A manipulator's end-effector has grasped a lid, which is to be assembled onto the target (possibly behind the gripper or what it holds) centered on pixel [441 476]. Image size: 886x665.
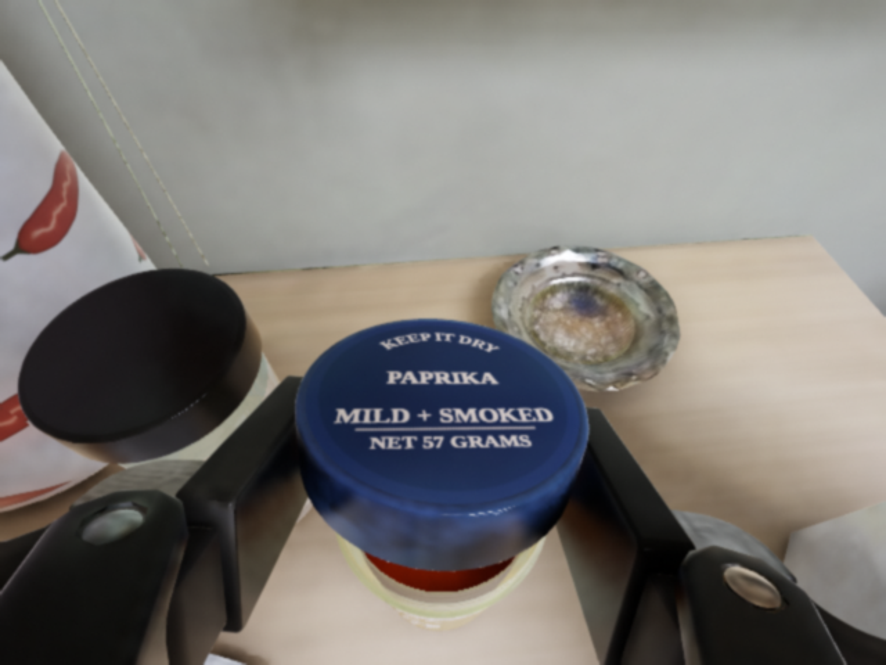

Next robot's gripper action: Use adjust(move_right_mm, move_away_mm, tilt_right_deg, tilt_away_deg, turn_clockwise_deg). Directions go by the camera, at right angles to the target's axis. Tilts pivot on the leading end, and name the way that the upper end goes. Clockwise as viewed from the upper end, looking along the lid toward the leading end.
adjust(0.7, -3.3, -4, -22, 0)
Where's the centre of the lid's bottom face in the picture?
[438, 440]
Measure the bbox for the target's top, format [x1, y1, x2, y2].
[329, 381, 551, 605]
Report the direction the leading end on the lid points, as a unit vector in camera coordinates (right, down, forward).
[-0.08, 0.85, 0.53]
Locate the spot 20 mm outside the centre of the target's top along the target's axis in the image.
[442, 439]
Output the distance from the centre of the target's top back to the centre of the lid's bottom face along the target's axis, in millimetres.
11.6
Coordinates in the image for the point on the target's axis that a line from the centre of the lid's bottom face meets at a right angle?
[442, 457]
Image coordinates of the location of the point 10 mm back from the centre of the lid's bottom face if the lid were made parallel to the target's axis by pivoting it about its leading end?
[438, 417]
